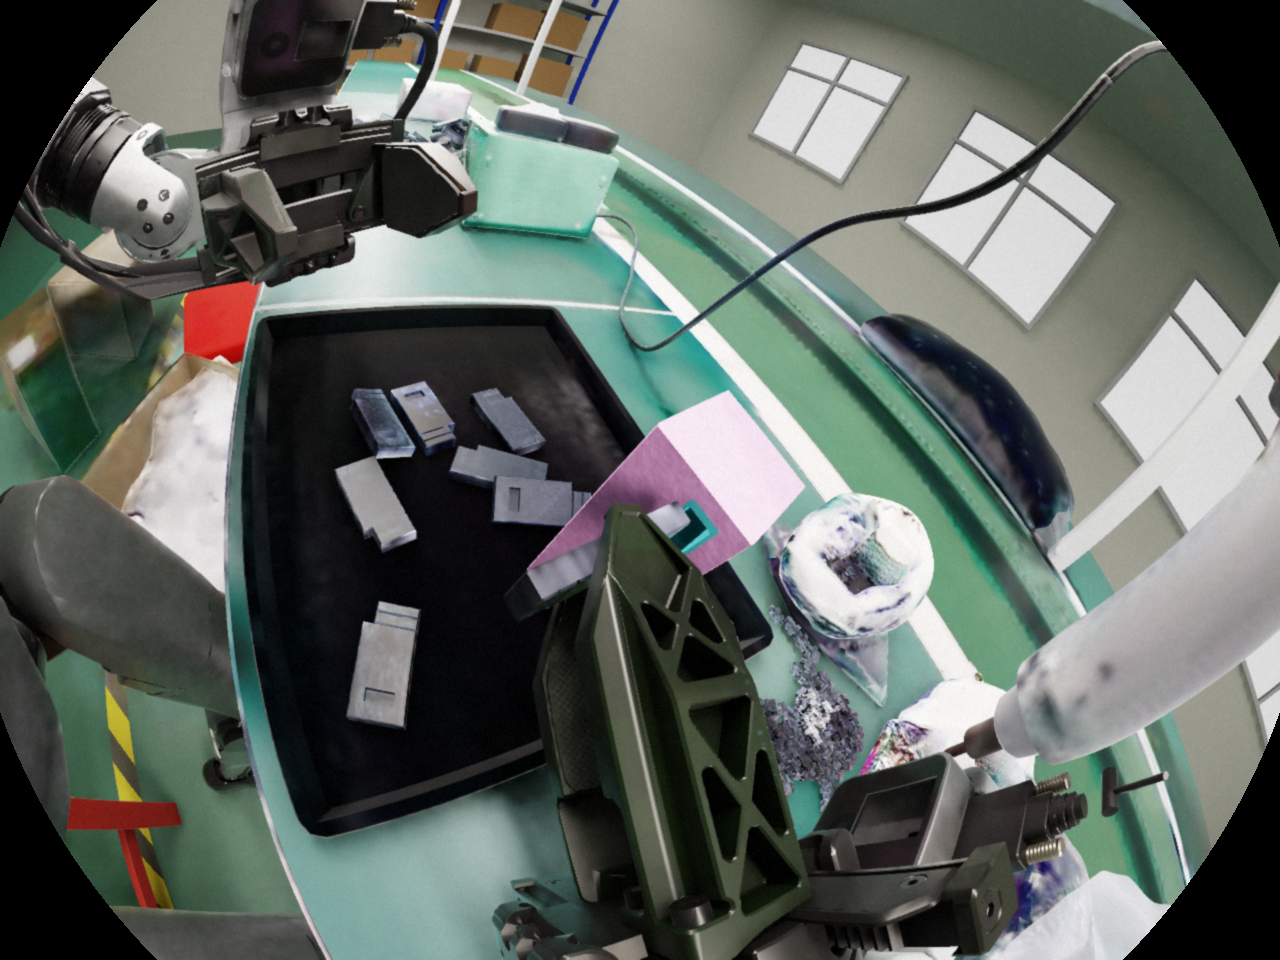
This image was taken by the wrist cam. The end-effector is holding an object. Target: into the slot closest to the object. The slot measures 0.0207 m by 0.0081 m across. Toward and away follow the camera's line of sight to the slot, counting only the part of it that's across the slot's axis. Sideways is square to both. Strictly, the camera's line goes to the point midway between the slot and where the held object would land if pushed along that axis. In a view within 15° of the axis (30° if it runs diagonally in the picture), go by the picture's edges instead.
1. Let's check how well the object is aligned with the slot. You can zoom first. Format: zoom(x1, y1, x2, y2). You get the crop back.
zoom(480, 420, 780, 720)
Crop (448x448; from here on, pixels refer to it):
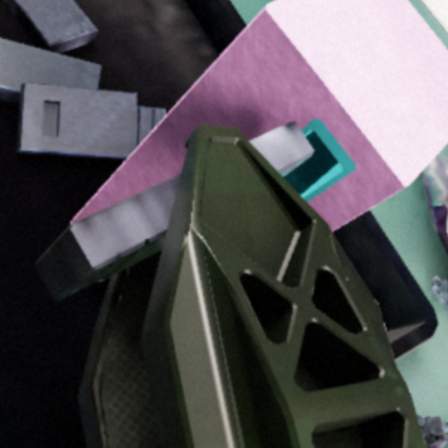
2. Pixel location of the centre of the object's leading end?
x=271, y=162
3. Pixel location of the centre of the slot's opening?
x=291, y=176
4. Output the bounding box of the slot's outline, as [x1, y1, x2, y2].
[244, 128, 344, 218]
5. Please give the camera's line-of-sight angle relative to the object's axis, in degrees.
46.8
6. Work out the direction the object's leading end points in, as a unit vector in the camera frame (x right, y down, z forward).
[0.68, -0.27, 0.69]
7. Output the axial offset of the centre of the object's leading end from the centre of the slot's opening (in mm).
2.9
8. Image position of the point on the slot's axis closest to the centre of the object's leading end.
x=281, y=184
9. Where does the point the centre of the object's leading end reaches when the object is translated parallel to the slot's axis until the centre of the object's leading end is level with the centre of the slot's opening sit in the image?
x=281, y=154
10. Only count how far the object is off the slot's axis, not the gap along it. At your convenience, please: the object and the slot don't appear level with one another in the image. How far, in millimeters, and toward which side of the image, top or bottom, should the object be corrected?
Toward the bottom, 3.9 mm
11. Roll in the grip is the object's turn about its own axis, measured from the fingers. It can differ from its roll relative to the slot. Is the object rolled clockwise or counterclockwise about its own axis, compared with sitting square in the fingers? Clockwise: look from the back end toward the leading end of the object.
Clockwise
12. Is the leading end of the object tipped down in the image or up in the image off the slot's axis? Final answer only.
Down
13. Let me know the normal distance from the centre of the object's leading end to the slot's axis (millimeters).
4.1
